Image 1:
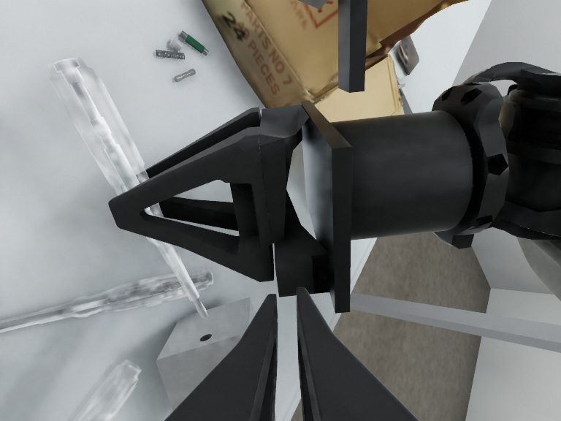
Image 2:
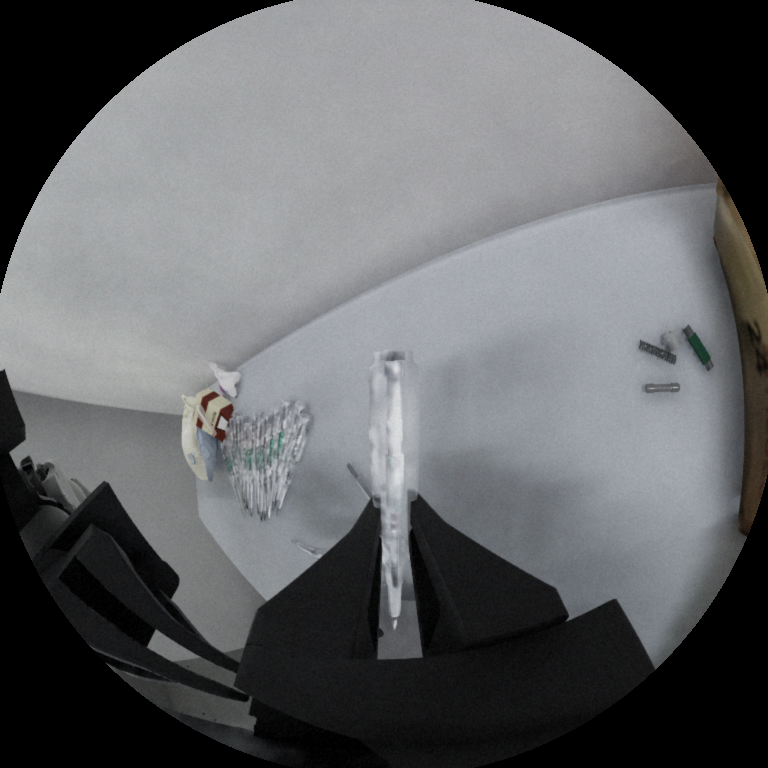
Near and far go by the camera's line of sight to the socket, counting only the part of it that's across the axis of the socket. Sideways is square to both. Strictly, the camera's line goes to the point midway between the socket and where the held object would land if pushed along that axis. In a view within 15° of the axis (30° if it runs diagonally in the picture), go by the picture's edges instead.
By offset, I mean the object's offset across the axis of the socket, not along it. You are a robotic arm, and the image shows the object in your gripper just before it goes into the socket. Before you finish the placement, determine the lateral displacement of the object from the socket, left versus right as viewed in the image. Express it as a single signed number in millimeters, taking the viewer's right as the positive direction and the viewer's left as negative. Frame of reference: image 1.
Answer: +3 mm
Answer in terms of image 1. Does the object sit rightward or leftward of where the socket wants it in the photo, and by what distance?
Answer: Rightward, 3 mm
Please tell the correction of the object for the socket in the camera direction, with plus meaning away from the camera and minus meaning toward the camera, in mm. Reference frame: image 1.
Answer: -6 mm
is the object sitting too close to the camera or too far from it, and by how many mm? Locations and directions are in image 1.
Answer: too far from the camera, 6 mm
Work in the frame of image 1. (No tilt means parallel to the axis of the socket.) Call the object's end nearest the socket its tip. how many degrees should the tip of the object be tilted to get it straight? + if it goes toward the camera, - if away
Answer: +18°
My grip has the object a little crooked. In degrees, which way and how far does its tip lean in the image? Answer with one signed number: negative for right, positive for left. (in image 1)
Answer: -8°
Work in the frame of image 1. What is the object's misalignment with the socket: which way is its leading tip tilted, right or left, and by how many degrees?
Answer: Right, 8 degrees
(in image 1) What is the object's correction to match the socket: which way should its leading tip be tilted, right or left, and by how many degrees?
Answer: Left, 8 degrees
